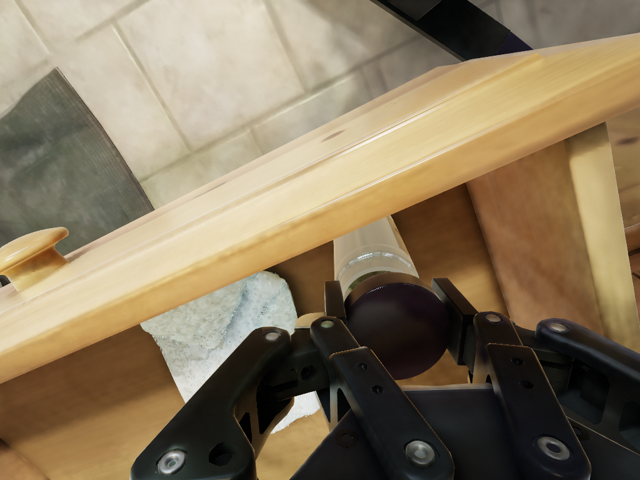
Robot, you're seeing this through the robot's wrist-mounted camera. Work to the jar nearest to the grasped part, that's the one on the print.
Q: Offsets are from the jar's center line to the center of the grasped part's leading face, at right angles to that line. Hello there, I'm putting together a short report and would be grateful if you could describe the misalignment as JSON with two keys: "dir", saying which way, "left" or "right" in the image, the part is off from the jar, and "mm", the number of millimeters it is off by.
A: {"dir": "right", "mm": 3.0}

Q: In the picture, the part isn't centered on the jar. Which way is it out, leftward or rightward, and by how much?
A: Rightward, 3.0 mm

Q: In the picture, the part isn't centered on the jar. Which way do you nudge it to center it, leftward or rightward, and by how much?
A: Leftward, 3.0 mm

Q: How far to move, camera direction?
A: 1.6 mm toward the camera.

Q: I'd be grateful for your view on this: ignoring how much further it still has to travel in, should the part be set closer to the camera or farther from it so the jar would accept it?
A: closer

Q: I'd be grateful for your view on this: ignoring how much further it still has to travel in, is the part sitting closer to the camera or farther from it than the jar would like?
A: farther

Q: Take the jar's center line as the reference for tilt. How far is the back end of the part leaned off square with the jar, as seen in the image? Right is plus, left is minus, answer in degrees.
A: 4°

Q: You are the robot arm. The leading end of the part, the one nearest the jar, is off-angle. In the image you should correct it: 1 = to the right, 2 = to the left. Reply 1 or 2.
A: 1

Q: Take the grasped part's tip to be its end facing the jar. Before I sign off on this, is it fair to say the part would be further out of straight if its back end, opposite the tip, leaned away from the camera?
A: No
